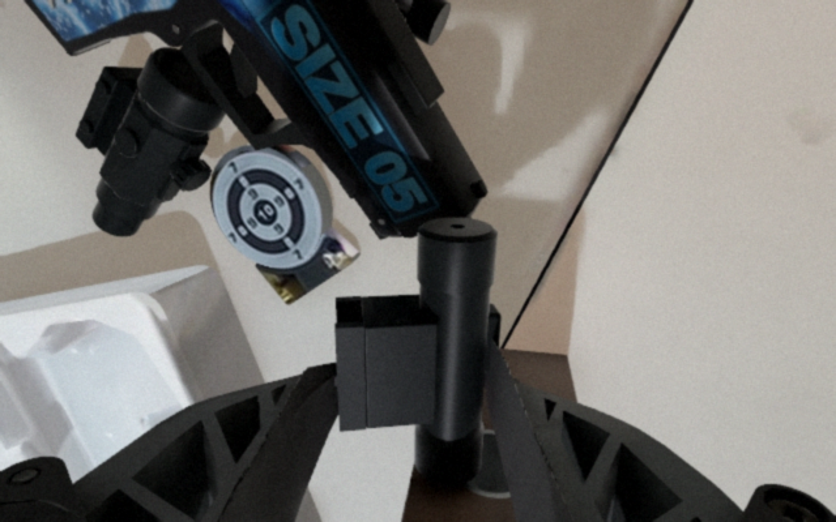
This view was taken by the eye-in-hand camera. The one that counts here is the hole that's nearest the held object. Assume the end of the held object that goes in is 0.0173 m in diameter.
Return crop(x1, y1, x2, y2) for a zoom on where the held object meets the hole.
crop(260, 192, 590, 522)
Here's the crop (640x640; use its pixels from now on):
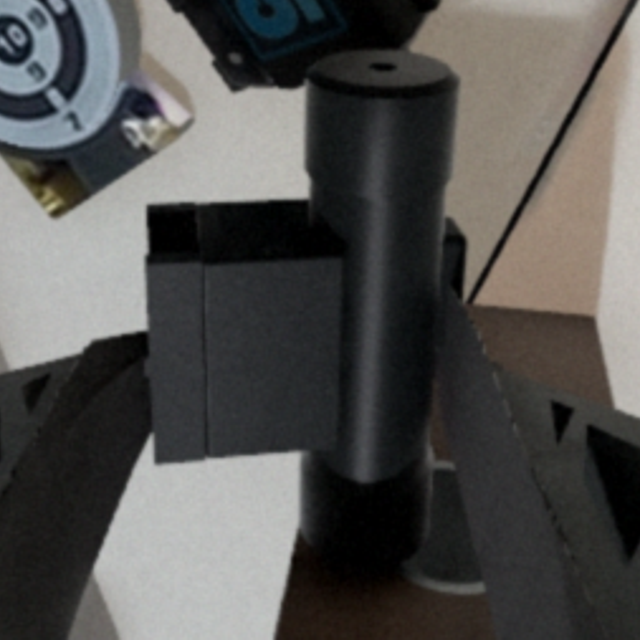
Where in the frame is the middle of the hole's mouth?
(449, 521)
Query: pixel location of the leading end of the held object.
(363, 526)
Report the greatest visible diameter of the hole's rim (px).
159
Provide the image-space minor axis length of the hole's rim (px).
112
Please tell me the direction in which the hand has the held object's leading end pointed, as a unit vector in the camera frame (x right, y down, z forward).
[-0.01, 0.94, 0.34]
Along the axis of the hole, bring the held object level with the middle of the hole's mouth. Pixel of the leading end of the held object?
(363, 534)
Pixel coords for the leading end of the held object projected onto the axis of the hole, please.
(450, 513)
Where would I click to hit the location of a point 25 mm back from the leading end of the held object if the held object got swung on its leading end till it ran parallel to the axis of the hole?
(371, 370)
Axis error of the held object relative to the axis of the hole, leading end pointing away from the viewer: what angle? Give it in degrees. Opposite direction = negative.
-2
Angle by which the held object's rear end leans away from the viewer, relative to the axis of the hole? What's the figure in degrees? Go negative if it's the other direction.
2
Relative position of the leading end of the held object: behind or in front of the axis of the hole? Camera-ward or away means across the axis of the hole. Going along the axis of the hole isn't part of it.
in front
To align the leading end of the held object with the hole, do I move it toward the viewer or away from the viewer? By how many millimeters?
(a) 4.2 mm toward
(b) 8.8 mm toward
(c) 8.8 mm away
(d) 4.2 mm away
d
